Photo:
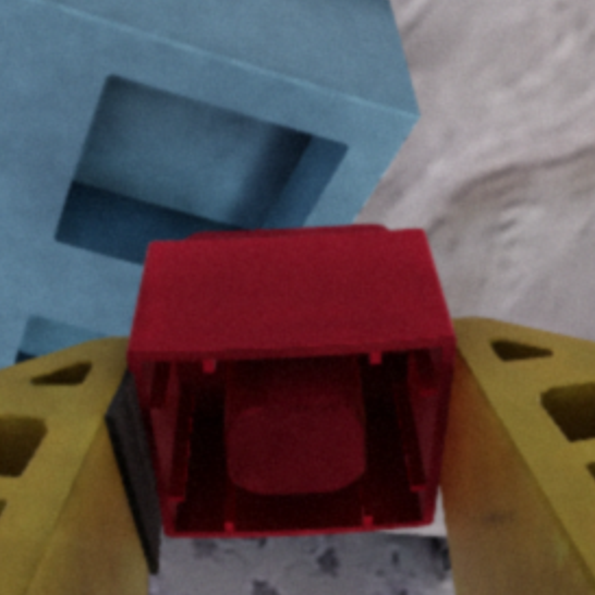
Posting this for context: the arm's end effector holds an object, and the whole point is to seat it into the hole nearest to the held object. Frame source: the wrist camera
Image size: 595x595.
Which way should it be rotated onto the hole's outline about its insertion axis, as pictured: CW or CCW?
CW

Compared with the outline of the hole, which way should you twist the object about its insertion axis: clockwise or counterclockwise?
Twist it clockwise.

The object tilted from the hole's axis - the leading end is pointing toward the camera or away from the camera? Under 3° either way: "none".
away

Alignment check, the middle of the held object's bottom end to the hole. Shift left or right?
left

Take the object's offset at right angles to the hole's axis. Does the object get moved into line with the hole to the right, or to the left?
left

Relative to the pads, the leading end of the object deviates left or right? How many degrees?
0°

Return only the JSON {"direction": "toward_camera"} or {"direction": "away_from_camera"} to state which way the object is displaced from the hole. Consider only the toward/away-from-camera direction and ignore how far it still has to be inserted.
{"direction": "toward_camera"}
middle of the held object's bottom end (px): [290, 311]
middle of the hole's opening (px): [192, 197]
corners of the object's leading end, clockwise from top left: [175, 230], [396, 219], [390, 377], [196, 386]
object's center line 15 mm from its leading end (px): [293, 392]
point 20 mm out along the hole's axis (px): [183, 302]
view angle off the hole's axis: 44°
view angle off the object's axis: 40°
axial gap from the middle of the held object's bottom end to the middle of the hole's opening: 22 mm
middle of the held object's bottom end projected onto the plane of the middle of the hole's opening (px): [285, 192]
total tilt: 12°
